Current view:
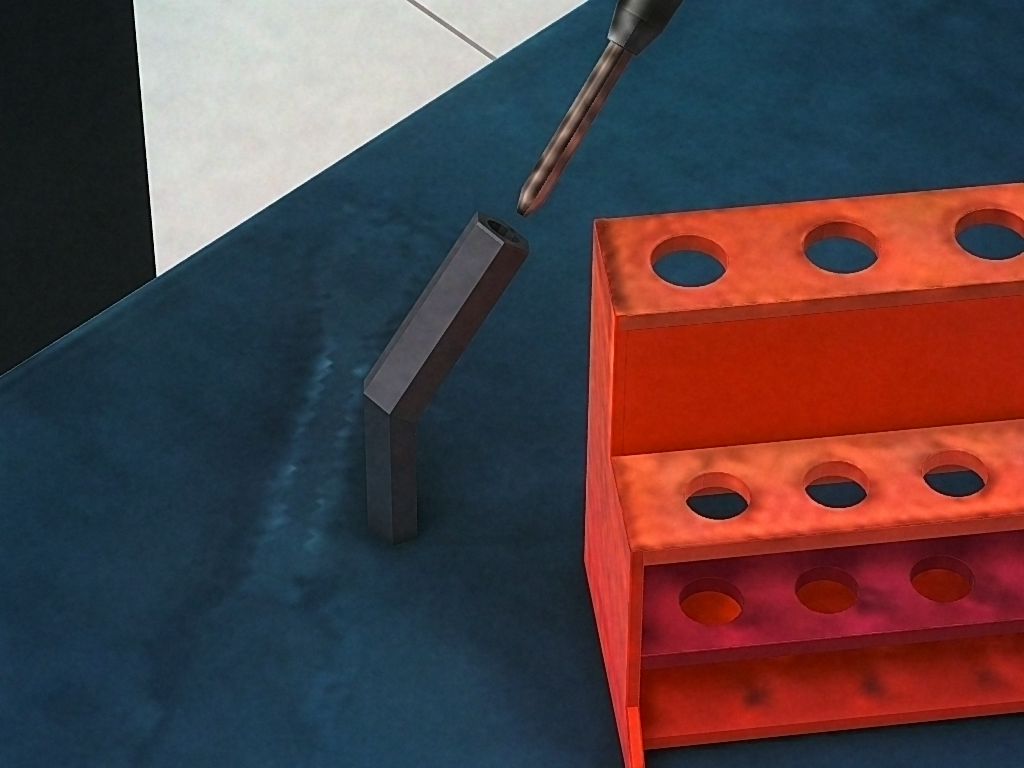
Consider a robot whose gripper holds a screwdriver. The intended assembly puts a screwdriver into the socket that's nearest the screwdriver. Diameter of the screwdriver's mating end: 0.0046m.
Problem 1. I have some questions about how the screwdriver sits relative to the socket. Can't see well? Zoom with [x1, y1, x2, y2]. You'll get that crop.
[420, 80, 640, 300]
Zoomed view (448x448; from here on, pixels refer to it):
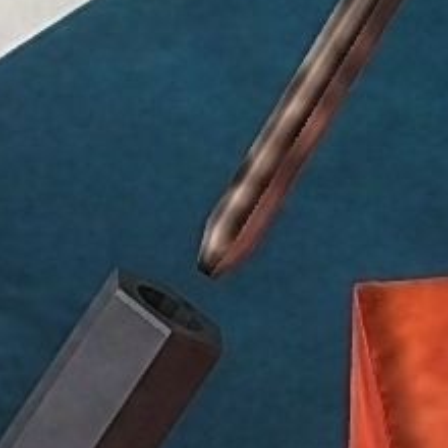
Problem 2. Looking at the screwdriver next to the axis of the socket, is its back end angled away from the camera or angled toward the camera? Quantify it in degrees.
Away, 10.7°
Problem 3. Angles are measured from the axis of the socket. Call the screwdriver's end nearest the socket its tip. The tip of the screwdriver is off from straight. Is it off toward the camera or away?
toward
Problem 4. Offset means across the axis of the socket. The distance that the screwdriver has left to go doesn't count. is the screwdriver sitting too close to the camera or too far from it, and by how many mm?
too close to the camera, 3 mm
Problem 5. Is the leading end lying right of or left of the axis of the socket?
Right
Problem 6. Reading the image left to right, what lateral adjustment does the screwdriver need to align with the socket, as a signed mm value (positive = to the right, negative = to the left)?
-1 mm
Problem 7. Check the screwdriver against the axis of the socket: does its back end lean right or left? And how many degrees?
Left, 2.8°
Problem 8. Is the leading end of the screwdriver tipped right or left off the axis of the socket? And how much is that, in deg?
Right, 2.8°
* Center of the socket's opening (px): (170, 308)
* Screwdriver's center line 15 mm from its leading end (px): (296, 124)
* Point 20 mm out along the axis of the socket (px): (295, 120)
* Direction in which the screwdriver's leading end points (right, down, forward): [-0.51, 0.85, 0.10]
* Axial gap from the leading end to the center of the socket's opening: 5 mm
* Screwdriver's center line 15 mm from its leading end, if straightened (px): (301, 132)
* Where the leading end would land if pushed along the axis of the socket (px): (174, 322)
